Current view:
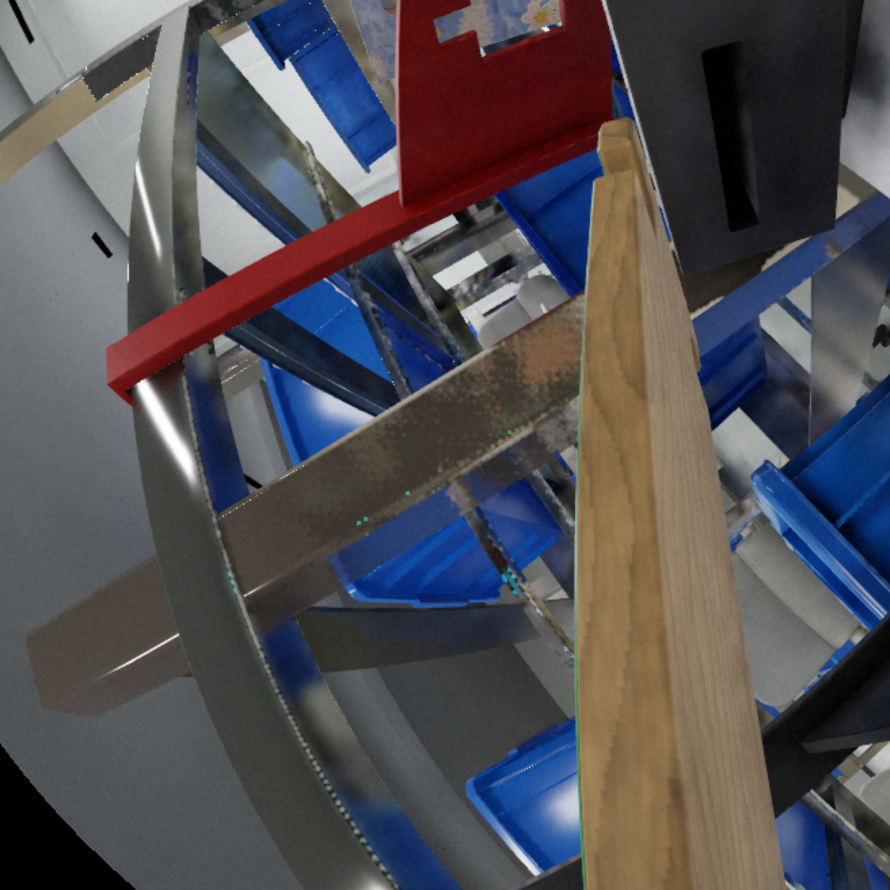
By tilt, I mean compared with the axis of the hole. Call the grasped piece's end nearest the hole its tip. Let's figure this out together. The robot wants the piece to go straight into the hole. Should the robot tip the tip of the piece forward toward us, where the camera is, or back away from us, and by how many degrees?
Forward toward us, 18 degrees.
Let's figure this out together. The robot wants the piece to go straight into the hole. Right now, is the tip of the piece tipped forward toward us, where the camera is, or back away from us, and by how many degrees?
Back away from us, 18 degrees.
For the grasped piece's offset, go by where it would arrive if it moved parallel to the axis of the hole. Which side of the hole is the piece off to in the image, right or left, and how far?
Left, 29.2 mm
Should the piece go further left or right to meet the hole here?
right
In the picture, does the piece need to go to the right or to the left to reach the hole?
It needs to go to the right.
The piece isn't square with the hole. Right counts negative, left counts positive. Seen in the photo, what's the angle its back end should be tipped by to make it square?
-4°
